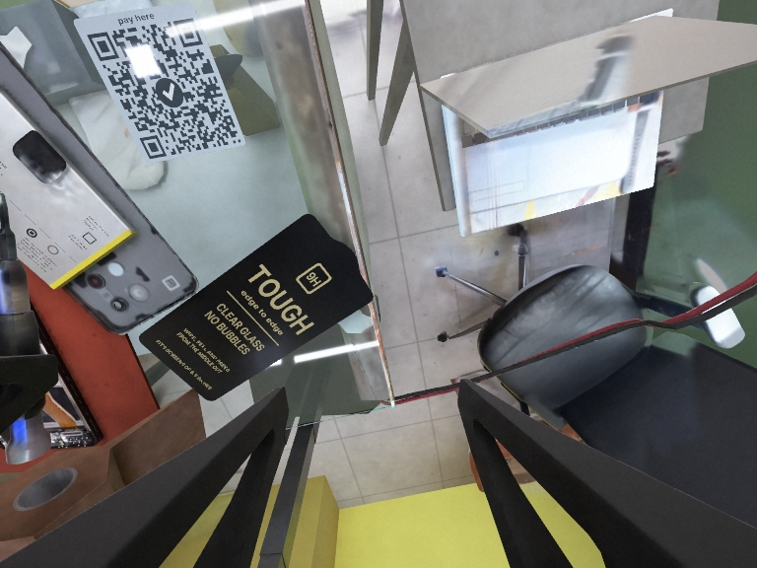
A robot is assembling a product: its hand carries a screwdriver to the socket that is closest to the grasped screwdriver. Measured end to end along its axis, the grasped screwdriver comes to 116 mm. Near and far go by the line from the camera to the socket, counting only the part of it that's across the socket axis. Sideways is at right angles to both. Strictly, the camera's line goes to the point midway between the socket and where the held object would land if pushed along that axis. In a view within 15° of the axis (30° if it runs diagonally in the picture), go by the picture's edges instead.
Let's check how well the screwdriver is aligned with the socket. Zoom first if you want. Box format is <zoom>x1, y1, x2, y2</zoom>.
<zoom>0, 410, 130, 540</zoom>
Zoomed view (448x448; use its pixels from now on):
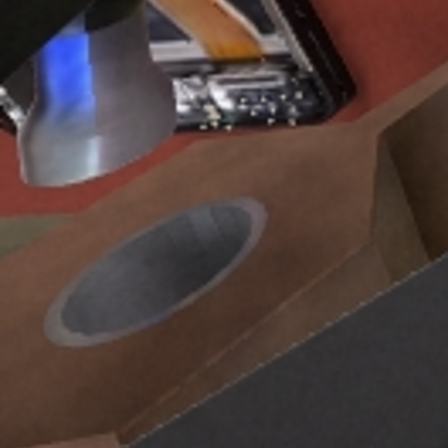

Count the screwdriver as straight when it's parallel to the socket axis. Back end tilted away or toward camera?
away

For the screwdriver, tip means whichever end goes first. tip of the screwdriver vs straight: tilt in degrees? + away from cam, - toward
-4.5°

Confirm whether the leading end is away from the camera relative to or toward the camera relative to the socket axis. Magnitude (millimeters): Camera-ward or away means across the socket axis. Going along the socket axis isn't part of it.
2.3 mm away

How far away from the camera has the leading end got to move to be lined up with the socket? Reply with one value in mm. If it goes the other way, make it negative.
-2.3

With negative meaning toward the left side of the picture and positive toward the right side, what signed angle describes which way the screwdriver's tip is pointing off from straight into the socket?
-9.7°

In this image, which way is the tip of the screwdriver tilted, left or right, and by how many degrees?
Left, 9.7 degrees

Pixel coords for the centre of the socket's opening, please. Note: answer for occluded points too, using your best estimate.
(162, 266)

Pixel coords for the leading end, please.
(103, 150)

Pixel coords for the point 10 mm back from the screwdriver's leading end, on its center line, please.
(96, 83)

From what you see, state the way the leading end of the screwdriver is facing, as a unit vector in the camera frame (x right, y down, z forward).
[-0.10, 0.99, 0.14]

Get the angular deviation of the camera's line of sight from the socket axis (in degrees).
49.1

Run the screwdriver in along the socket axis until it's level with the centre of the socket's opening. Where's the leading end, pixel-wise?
(158, 256)
